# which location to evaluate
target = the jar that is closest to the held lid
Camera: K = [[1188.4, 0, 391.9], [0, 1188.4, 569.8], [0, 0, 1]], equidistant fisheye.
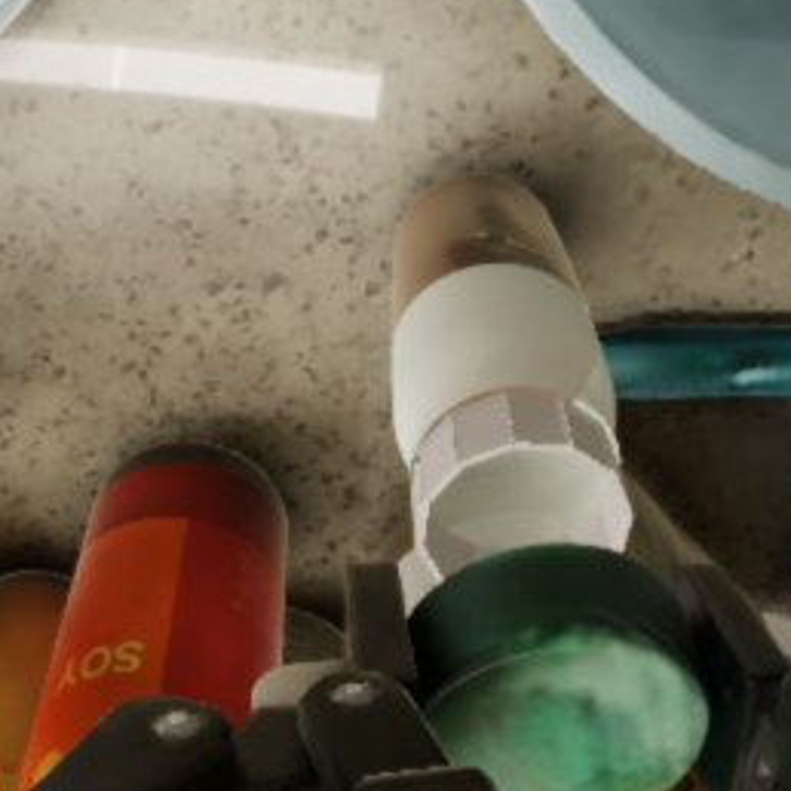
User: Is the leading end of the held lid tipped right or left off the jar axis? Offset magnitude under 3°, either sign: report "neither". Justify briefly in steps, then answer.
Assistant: Leading end at (541, 652)
10 mm back along its center line: (551, 707)
If it were straight, that would be at (549, 706)
The difference has a component of 0.9 px right
At about 7.47 px/mm, that's 0.9 / 7.47 = 0.1 mm
Its rear end leans asin(0.1 / 10) = 1° that way, so its leading end points left
=> neither

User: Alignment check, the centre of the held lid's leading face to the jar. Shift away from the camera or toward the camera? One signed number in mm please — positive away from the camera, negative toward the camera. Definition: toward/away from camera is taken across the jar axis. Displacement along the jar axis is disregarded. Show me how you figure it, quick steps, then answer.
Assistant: Leading end at (541, 652), jar at (524, 530)
Gap along the axis ≈ 34.2 mm
Pushed straight on, it lands at (515, 499)
Its miss has a component of 32.5 px toward the camera
Scale that way ≈ 4.7 px/mm
Offset = 32.5 / 4.7 = 6.9 mm
=> 6.9

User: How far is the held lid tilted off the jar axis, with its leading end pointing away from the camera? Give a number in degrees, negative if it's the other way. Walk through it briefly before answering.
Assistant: Leading end at (541, 652)
10 mm back along its center line: (551, 707)
If it were straight, that would be at (549, 706)
The difference has a component of 0.7 px away from the camera
At about 4.84 px/mm, that's 0.7 / 4.84 = 0.1 mm
Its rear end leans asin(0.1 / 10) = 1° that way, so its leading end points toward the camera
=> -1
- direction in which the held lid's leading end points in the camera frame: [-0.04, -0.68, 0.73]
